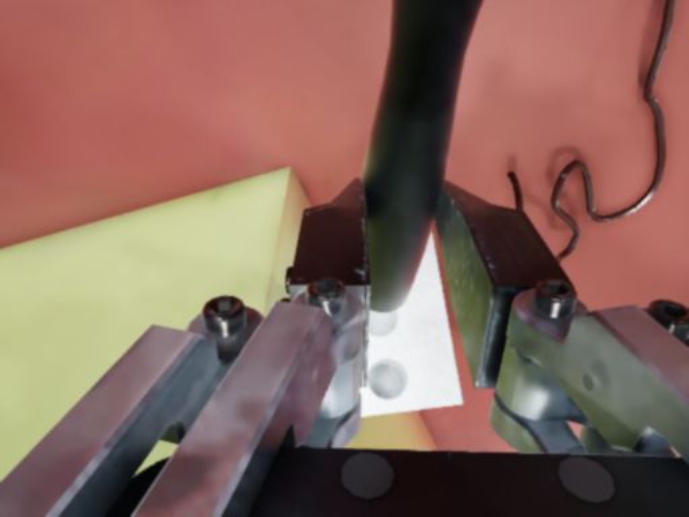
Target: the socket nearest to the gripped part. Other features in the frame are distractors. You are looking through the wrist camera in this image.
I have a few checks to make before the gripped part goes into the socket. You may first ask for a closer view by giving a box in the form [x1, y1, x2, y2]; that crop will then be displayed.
[240, 160, 500, 420]
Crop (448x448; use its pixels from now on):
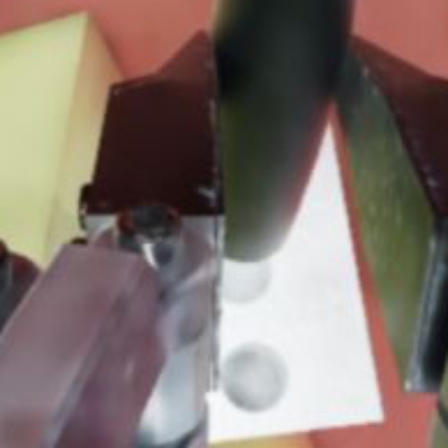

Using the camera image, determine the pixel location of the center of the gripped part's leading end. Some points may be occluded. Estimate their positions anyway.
[244, 219]

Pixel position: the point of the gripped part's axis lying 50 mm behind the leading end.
[265, 102]

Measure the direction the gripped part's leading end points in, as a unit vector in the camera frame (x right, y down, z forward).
[0.00, 0.41, 0.91]

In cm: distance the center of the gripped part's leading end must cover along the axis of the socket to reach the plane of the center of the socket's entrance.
Unclear when looking along the axis: roughly 8.9 to 11.9 cm. A look from the side would settle it.

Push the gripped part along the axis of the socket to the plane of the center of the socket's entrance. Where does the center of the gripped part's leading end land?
[235, 295]

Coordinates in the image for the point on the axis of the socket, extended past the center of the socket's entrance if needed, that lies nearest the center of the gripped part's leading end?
[249, 181]

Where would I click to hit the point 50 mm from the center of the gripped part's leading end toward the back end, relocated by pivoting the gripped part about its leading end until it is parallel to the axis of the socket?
[253, 143]

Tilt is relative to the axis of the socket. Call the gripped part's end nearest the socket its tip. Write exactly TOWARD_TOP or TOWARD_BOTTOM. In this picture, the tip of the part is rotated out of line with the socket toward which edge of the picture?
TOWARD_BOTTOM

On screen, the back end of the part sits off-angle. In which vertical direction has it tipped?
Up

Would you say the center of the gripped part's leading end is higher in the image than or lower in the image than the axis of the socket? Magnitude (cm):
lower, 0.8 cm

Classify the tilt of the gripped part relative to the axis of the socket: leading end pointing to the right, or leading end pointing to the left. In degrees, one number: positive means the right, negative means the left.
-2

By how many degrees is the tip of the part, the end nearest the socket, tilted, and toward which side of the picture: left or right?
2° to the left
